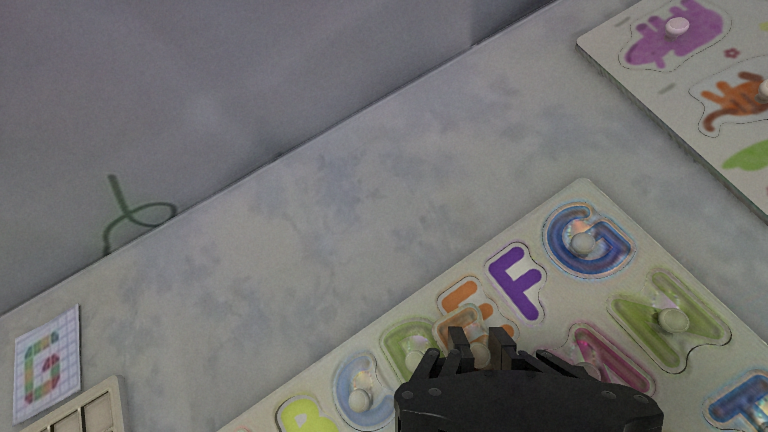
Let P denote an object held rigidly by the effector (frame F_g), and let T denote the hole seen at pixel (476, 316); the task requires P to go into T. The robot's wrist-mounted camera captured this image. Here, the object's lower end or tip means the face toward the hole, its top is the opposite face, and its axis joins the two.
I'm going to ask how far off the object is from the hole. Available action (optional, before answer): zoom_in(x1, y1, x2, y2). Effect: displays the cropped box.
zoom_in(340, 192, 580, 432)
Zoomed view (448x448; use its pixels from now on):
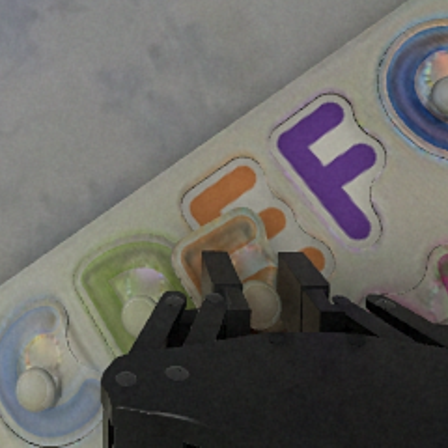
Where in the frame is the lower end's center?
(249, 294)
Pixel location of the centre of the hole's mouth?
(253, 232)
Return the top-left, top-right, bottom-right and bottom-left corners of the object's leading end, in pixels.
(162, 251), (245, 198), (342, 339), (254, 402)
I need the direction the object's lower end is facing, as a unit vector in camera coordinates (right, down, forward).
[0.01, 0.42, 0.91]
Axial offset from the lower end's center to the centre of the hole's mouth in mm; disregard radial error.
Hard to tell when looking along the axis: about 8 to 32 mm. A side view would help.
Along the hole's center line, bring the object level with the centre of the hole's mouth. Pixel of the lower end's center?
(251, 293)
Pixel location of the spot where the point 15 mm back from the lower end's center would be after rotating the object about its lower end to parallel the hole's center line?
(247, 295)
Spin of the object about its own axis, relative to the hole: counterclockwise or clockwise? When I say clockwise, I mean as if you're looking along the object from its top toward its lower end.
clockwise
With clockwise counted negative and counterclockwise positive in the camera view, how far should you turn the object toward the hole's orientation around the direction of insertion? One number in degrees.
+4°
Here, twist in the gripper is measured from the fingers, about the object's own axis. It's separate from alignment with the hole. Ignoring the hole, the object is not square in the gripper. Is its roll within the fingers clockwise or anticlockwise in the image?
Anticlockwise
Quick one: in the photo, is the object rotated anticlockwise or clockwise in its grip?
It's rotated anticlockwise in its grip.
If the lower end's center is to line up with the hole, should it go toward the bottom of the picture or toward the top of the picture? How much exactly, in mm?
up, 18.3 mm
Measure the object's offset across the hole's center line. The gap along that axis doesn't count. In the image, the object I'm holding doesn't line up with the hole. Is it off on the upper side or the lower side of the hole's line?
lower
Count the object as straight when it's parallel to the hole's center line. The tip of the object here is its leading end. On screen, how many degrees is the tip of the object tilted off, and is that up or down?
4°, down
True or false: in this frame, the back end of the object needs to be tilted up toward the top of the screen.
False
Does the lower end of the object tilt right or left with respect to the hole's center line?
left
